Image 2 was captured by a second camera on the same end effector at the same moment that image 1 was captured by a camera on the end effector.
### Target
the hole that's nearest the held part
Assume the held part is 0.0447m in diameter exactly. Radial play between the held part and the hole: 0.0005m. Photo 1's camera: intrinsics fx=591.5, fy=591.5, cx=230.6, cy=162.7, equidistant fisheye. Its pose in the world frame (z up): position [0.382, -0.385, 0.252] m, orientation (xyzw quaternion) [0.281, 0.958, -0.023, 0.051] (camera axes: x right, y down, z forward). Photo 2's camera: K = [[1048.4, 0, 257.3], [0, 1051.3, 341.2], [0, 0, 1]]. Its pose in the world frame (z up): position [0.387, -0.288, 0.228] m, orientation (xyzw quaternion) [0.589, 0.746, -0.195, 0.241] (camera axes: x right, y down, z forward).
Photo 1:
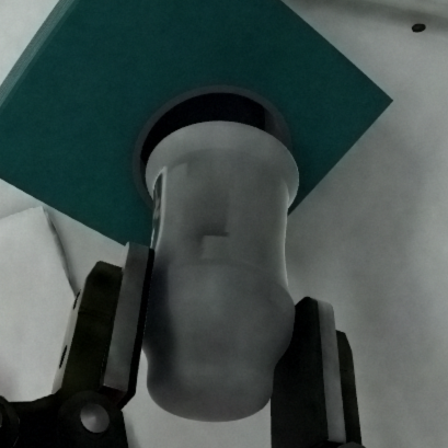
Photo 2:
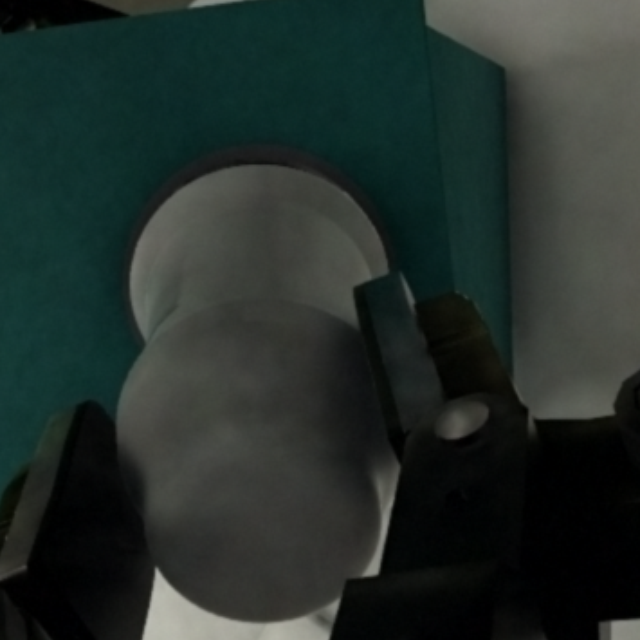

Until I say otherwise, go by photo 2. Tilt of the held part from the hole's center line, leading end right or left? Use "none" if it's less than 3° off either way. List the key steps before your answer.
Leading end at (259, 286)
50 mm back along its center line: (261, 447)
If it were straight, that would be at (254, 316)
The difference has a component of 7.3 px right
At about 7.7 px/mm, that's 7.3 / 7.7 = 0.9 mm
Its tail end leans asin(0.9 / 50) = 1° that way, so its leading end points left
Final answer: none
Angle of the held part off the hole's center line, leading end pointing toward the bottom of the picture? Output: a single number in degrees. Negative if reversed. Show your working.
Leading end at (259, 286)
50 mm back along its center line: (261, 447)
If it were straight, that would be at (254, 316)
The difference has a component of 135.1 px toward the bottom of the picture
At about 7.62 px/mm, that's 135.1 / 7.62 = 17.7 mm
Its tail end leans asin(17.7 / 50) = 21° that way, so its leading end points toward the top of the picture
Final answer: -21
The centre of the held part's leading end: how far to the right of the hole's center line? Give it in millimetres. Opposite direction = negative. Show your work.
Leading end at (259, 286), hole at (259, 283)
Gap along the axis ≈ 10.2 mm
Pushed straight in, it lands at (260, 281)
Its miss has a component of 0.8 px right
Scale that way ≈ 5.43 px/mm
Offset = 0.8 / 5.43 = 0.1 mm
Final answer: +0.1
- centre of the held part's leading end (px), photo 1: (222, 177)
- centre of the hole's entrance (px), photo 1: (214, 161)
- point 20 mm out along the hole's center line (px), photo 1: (228, 195)
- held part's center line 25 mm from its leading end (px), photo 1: (218, 245)
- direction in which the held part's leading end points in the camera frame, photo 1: [0.03, -0.70, 0.72]
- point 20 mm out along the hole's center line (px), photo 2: (257, 292)
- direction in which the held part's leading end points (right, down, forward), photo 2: [0.00, -0.47, 0.88]
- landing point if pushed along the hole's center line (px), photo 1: (215, 161)
